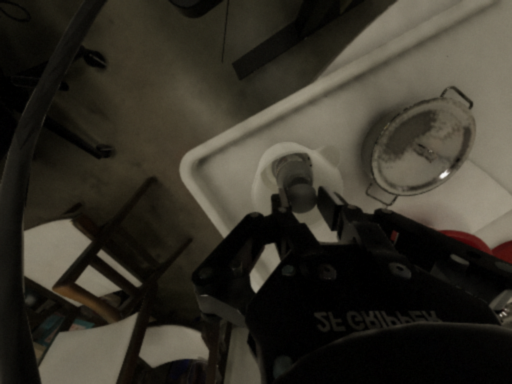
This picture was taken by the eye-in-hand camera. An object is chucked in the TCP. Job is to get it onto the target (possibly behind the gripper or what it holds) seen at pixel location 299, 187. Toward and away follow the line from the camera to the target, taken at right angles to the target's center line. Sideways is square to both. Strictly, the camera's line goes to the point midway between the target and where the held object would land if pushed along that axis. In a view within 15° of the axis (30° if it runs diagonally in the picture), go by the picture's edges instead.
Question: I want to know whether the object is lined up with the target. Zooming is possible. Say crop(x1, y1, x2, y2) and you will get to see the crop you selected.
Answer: crop(260, 140, 360, 240)
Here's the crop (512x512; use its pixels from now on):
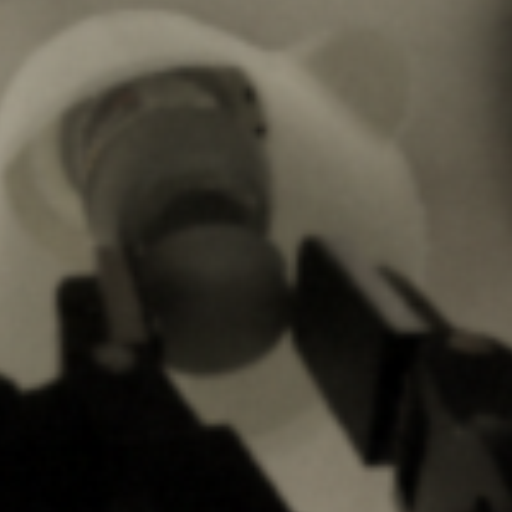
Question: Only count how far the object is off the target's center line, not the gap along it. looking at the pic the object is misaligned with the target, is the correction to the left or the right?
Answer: to the right
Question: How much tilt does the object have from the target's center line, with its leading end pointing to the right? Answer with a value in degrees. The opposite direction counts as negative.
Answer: +6
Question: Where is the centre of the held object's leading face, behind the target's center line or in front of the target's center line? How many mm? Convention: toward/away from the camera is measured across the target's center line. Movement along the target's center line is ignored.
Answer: behind, 4.6 mm
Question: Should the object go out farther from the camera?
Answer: No
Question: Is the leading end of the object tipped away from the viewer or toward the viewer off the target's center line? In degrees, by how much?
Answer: toward, 13°
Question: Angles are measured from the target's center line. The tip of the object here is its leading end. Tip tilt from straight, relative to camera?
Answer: 13° toward the camera.
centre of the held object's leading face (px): (204, 290)
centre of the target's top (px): (201, 241)
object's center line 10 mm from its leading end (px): (215, 327)
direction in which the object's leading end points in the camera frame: [0.00, -0.63, 0.78]
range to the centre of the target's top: 18.3 cm
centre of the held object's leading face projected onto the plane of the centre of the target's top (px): (194, 269)
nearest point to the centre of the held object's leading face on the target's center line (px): (211, 261)
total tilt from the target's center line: 15°
